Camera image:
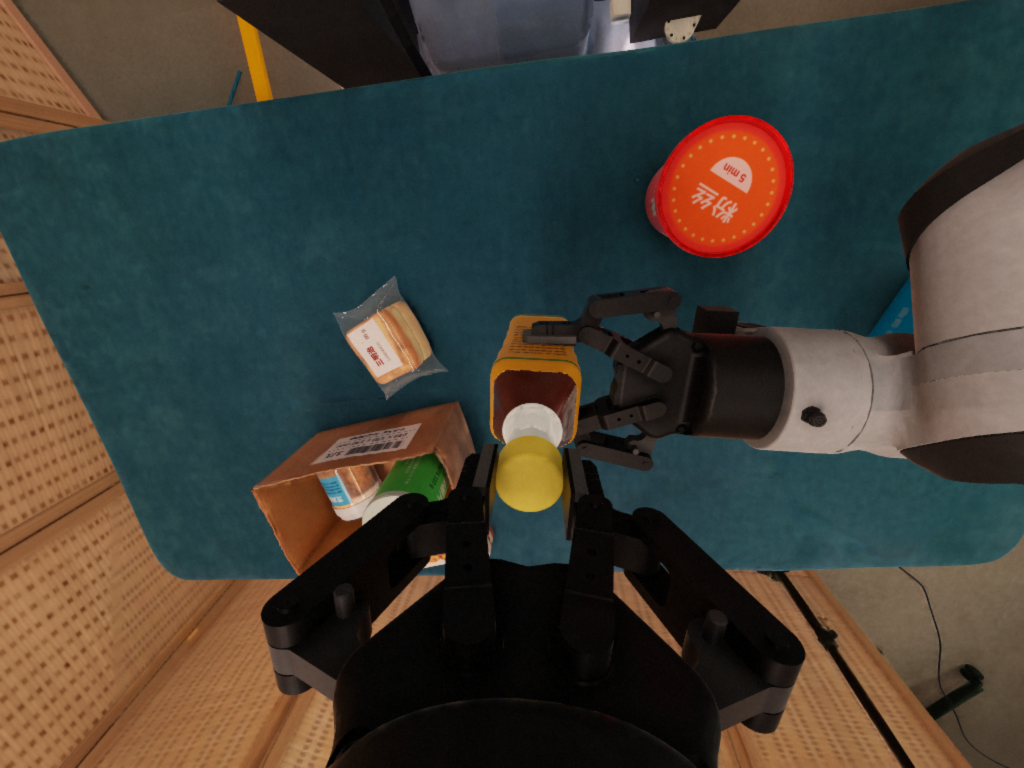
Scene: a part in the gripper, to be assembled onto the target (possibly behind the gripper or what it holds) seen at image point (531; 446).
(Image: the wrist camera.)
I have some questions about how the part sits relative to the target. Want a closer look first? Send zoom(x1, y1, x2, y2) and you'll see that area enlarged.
zoom(480, 400, 600, 520)
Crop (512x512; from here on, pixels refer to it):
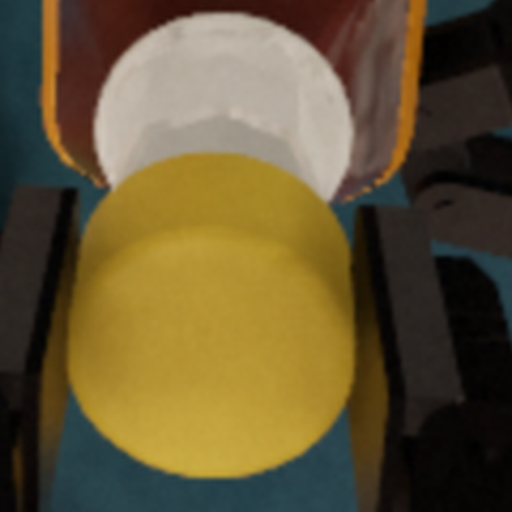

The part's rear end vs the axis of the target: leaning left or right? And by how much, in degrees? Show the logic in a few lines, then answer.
Leading end at (214, 273)
10 mm back along its center line: (211, 323)
If it were straight, that would be at (211, 323)
The difference has a component of 0.1 px right
At about 9.34 px/mm, that's 0.1 / 9.34 = 0.0 mm
Its rear end leans asin(0.0 / 10) = 0° that way
Answer: 0°

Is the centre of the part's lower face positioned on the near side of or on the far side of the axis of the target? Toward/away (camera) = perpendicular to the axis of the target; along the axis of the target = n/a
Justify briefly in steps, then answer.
Leading end at (214, 273), target at (218, 199)
Gap along the axis ≈ 13.2 mm
Pushed straight on, it lands at (218, 215)
Its miss has a component of 15.1 px to the far side
Scale that way ≈ 7.4 px/mm
Offset = 15.1 / 7.4 = 2.0 mm
Answer: far side

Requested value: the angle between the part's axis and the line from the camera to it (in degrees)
32°

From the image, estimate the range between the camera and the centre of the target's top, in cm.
21.6 cm

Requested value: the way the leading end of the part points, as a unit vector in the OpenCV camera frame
[0.07, -0.35, 0.93]
